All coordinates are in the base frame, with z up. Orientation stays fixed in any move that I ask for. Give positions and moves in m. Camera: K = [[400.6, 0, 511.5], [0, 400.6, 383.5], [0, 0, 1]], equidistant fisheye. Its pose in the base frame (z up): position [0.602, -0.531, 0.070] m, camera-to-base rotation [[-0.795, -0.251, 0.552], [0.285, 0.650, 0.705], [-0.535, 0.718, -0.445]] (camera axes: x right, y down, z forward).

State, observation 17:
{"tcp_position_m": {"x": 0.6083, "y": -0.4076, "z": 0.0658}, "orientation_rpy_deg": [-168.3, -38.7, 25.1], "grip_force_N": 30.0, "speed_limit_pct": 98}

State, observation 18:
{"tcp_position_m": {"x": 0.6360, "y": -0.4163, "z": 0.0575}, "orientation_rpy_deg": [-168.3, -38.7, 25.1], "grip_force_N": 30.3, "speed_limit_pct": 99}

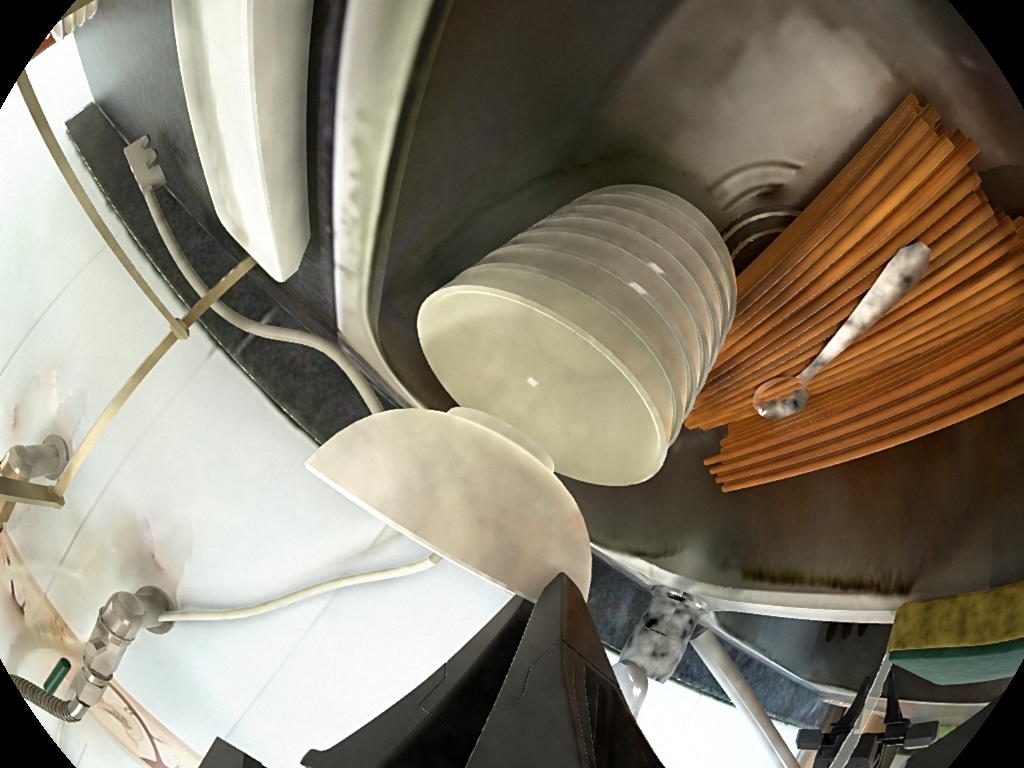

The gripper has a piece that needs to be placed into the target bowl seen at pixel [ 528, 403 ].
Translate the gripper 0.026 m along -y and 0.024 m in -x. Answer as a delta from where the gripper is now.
{"x": -0.0240, "y": -0.0260, "z": 0.0000}
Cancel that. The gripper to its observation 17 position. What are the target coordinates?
{"x": 0.6083, "y": -0.4076, "z": 0.0658}
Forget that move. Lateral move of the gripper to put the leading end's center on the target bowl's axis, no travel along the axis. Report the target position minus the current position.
{"x": -0.0057, "y": -0.0078, "z": 0.0000}
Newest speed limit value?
99%
